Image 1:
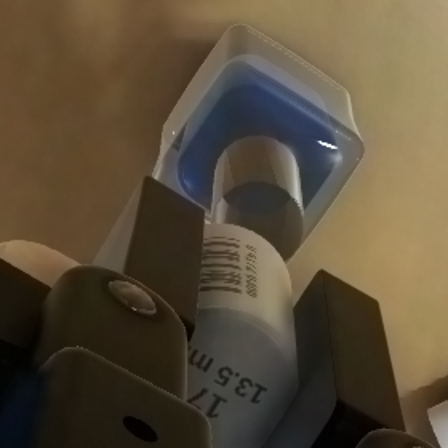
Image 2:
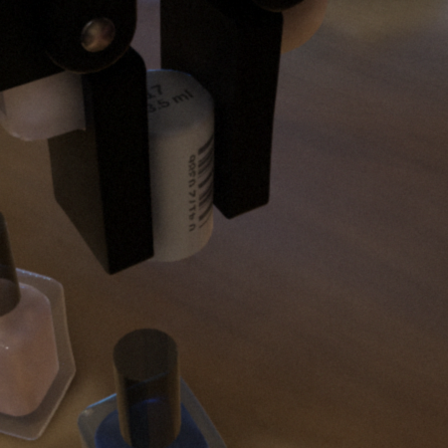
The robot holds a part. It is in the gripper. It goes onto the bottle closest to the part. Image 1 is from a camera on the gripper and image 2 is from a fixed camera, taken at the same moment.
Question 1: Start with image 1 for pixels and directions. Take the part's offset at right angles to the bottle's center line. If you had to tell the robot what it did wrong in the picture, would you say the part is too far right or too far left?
I'd say it's too far left.
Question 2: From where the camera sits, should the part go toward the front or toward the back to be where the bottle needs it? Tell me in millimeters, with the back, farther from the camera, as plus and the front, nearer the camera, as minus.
+2.1 mm
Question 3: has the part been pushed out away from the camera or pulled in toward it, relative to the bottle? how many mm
pulled in toward the camera, 2.1 mm
